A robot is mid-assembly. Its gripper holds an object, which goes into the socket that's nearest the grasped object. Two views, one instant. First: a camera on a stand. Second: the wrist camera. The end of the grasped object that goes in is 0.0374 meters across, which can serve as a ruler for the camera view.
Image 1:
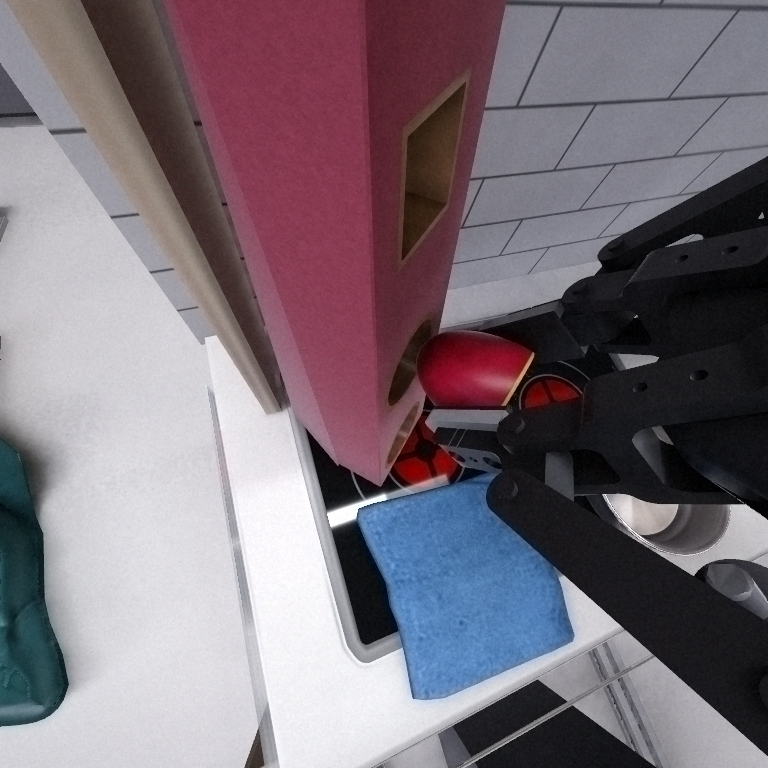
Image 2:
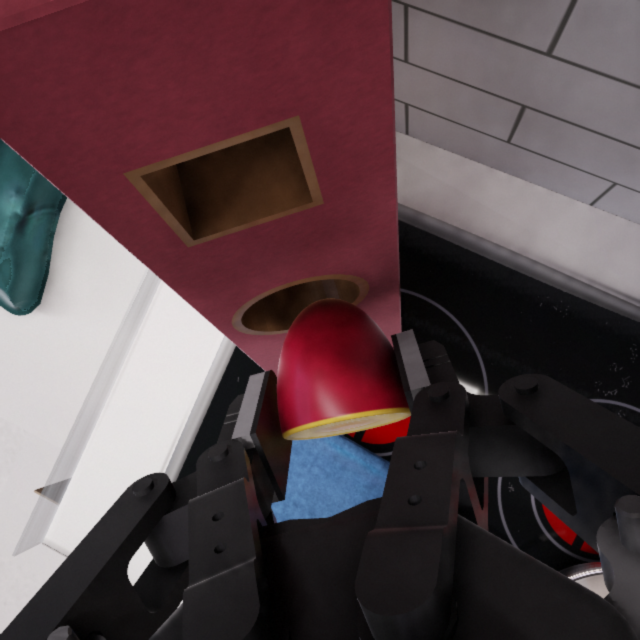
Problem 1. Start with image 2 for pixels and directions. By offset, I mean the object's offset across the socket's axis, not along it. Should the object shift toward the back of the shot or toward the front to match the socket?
Toward the back

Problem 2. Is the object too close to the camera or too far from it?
Too close

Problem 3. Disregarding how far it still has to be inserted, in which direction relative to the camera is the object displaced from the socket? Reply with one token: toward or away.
toward

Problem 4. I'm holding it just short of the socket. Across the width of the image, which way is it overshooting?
To the right.

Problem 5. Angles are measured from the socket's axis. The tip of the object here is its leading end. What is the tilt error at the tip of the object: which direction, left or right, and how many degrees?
Right, 5°
